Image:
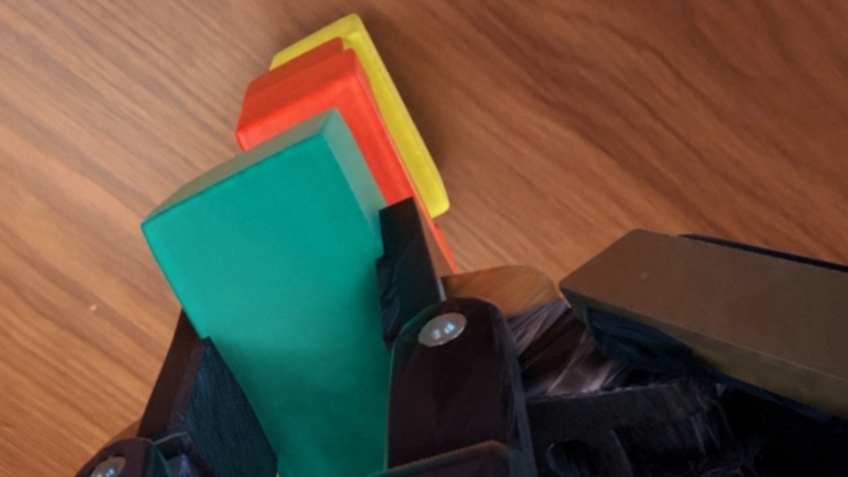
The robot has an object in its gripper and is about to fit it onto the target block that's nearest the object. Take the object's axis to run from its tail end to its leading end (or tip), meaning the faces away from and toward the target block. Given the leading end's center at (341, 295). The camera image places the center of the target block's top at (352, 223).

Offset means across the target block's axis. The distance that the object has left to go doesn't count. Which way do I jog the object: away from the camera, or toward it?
away
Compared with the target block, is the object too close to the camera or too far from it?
Too close
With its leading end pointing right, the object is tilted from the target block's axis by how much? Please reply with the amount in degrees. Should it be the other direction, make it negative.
3
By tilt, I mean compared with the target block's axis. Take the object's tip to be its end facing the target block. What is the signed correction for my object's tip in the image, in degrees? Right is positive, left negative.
-3°
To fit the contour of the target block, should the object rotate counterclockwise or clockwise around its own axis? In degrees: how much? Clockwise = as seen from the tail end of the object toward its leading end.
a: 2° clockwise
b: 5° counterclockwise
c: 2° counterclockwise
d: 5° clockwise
a
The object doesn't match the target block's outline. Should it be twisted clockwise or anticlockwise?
clockwise
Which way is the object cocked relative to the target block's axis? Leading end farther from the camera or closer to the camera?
Farther
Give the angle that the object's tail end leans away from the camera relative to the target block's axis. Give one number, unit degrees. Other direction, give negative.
-8
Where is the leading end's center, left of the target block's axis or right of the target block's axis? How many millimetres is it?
Left, 2.8 mm
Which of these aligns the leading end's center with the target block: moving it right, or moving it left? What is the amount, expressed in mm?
Right, 2.8 mm
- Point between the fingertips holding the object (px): (326, 298)
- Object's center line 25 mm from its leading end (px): (331, 357)
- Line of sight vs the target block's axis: 23°
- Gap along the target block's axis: 38.4 mm
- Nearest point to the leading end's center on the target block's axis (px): (357, 311)
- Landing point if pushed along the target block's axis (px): (339, 210)
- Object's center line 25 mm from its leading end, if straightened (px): (342, 379)
